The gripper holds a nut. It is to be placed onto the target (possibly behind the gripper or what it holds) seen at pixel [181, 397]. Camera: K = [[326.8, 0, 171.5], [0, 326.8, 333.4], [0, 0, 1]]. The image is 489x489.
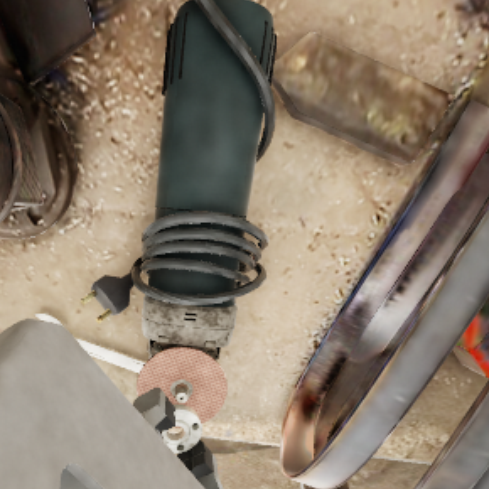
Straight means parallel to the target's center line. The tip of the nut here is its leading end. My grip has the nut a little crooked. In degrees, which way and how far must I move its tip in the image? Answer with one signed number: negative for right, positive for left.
-8°
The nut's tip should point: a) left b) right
b
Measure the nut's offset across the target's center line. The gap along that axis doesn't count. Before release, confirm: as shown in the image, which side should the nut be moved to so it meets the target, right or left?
Right
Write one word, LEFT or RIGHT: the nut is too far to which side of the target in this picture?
LEFT
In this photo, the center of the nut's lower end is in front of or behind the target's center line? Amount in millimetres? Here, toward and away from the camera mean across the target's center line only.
in front, 2.3 mm
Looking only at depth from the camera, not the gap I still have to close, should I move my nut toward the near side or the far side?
Toward the far side.
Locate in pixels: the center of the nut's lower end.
[174, 426]
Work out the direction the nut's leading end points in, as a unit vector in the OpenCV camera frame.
[-0.12, -0.36, 0.92]
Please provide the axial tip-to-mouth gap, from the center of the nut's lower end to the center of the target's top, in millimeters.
35.5 mm
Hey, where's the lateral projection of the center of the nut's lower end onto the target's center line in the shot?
[181, 430]
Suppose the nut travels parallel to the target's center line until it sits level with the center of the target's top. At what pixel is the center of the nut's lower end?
[175, 394]
